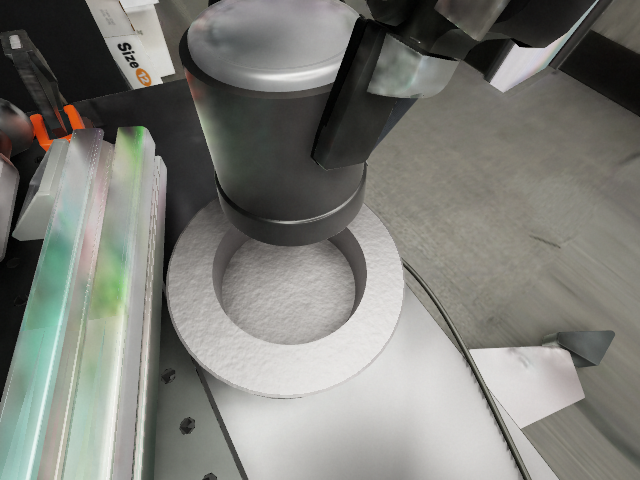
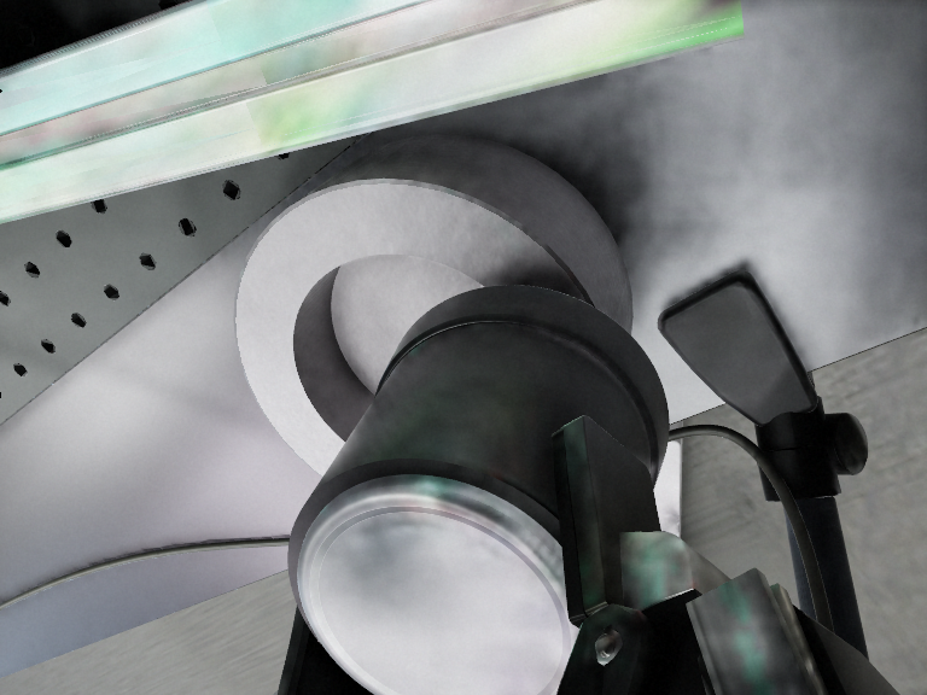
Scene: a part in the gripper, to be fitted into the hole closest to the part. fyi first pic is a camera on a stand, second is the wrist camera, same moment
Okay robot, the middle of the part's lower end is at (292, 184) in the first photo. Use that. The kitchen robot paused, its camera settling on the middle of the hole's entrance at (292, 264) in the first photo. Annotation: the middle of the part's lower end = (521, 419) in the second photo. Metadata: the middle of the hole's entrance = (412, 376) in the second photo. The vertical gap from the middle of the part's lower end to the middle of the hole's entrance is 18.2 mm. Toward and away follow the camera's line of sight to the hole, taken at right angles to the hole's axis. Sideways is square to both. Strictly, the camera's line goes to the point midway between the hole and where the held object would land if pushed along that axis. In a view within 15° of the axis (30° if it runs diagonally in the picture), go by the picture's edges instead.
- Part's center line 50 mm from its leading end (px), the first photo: (284, 93)
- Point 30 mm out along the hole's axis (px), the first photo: (294, 235)
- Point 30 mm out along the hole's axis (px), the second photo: (373, 435)
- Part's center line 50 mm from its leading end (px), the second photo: (471, 540)
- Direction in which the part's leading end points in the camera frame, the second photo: [0.27, -0.41, 0.87]
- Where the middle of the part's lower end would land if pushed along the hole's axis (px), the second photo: (535, 382)
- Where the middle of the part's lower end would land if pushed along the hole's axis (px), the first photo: (291, 205)
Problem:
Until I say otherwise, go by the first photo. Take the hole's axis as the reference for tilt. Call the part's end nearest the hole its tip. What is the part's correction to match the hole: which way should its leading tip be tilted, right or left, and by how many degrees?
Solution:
Left, 5.7 degrees
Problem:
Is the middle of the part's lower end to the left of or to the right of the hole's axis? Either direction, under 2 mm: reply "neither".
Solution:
Left
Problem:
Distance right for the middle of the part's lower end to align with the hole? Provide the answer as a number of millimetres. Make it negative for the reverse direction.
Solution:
+2.5
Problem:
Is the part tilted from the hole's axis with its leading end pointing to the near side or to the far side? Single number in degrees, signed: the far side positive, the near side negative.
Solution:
-1.3
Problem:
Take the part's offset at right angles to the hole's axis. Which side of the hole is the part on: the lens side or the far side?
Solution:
the far side
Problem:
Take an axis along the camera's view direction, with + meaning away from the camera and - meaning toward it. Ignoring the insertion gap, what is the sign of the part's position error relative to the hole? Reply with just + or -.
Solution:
+
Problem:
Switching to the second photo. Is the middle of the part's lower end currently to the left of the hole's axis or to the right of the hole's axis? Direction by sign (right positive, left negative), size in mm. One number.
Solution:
+32.5
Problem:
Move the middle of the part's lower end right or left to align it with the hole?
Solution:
Left
